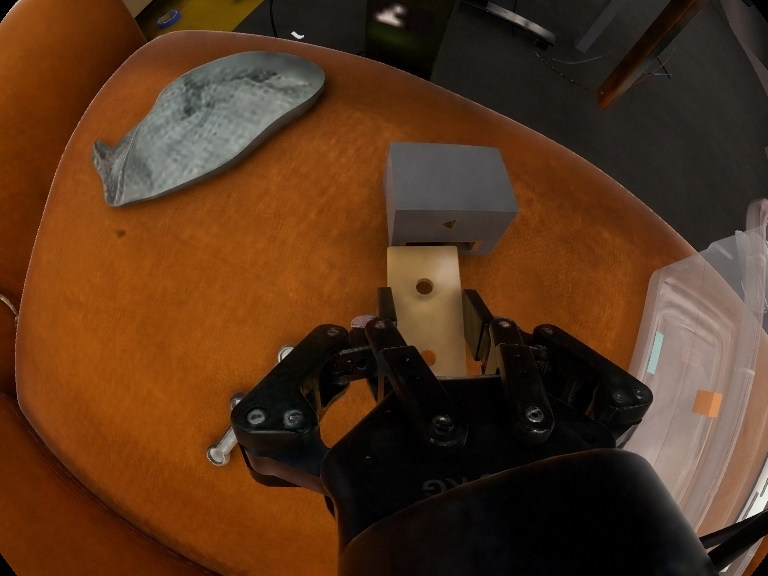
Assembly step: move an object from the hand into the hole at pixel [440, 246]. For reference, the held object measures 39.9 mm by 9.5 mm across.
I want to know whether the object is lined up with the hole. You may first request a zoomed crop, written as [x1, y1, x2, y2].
[320, 210, 520, 410]
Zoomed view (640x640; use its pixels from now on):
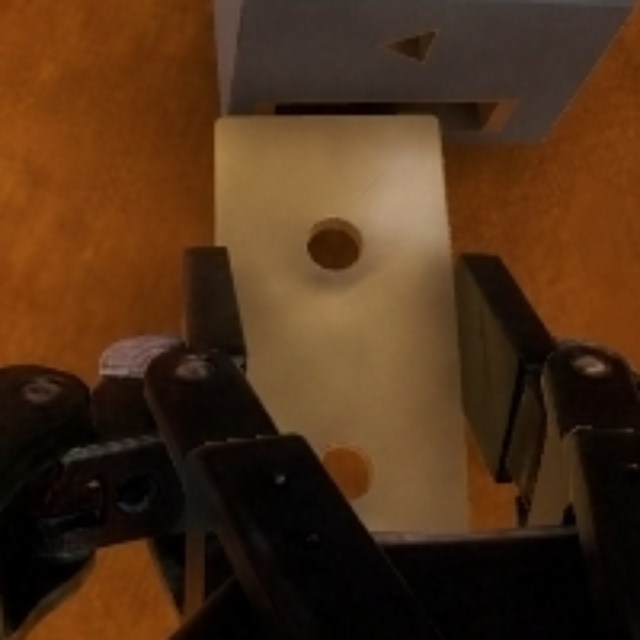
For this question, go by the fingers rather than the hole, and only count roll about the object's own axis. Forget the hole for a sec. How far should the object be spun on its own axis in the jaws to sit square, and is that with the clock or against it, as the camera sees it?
6 degrees with the clock
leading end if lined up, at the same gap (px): [385, 124]
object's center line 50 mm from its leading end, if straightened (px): [354, 397]
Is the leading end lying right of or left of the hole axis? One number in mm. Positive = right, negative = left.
-10.8
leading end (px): [326, 126]
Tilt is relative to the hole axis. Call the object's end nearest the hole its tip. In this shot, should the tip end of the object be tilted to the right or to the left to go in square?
It should be tilted to the left.
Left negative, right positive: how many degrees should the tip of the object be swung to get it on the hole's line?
-3°
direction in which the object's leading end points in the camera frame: [0.00, -0.94, 0.35]
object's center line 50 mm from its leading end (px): [338, 399]
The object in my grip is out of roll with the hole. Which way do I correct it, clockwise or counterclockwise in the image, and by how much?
Clockwise, by 5°.
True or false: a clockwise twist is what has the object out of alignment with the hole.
False
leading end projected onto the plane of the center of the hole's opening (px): [325, 118]
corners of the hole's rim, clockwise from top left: [276, 103], [499, 102], [482, 130], [269, 133]
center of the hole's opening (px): [384, 117]
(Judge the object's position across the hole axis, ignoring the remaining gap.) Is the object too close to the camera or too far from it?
Too close
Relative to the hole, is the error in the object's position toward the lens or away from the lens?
Toward the lens
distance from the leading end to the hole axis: 11.1 mm
